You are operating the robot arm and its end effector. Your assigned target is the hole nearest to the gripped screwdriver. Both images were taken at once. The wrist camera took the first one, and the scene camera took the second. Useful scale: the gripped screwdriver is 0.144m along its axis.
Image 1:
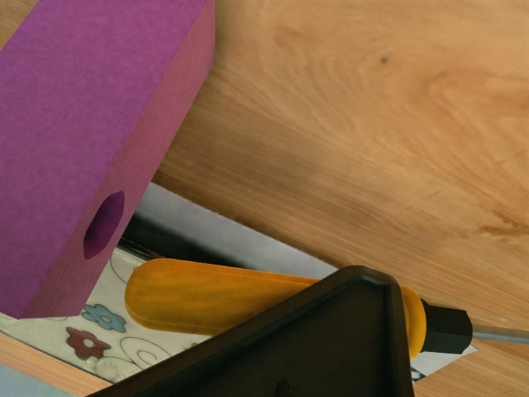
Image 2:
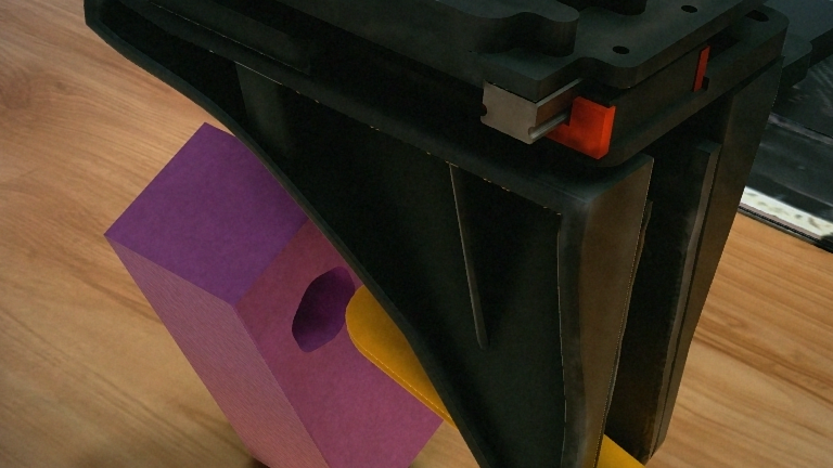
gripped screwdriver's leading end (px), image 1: (126, 289)
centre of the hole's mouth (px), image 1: (105, 224)
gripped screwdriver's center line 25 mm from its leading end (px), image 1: (230, 301)
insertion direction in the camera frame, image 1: [-0.92, -0.39, -0.01]
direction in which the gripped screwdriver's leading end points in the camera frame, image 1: [-0.97, -0.17, -0.17]
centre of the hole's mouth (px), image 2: (324, 309)
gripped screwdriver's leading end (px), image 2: (357, 295)
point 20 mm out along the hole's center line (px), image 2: (400, 349)
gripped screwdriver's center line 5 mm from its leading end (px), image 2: (377, 310)
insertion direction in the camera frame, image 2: [-0.77, -0.37, 0.52]
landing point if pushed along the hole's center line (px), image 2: (310, 270)
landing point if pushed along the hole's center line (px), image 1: (78, 269)
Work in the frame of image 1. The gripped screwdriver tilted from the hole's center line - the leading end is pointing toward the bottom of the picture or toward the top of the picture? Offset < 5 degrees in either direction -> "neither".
down
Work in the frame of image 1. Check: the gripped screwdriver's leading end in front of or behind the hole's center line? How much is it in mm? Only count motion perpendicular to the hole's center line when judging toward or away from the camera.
2 mm in front
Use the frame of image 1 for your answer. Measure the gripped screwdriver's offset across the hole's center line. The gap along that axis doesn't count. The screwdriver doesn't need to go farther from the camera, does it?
Yes, it does.
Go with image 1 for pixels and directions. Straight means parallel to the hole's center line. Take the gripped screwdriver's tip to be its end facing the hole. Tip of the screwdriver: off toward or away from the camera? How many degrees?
Toward, 6°
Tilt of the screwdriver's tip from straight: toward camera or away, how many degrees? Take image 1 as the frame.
Toward, 6°
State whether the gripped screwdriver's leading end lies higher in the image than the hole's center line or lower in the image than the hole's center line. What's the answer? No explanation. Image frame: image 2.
higher
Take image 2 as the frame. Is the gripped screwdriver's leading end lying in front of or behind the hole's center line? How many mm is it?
11 mm in front
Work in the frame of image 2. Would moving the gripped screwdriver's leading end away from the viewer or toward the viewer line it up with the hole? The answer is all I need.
away
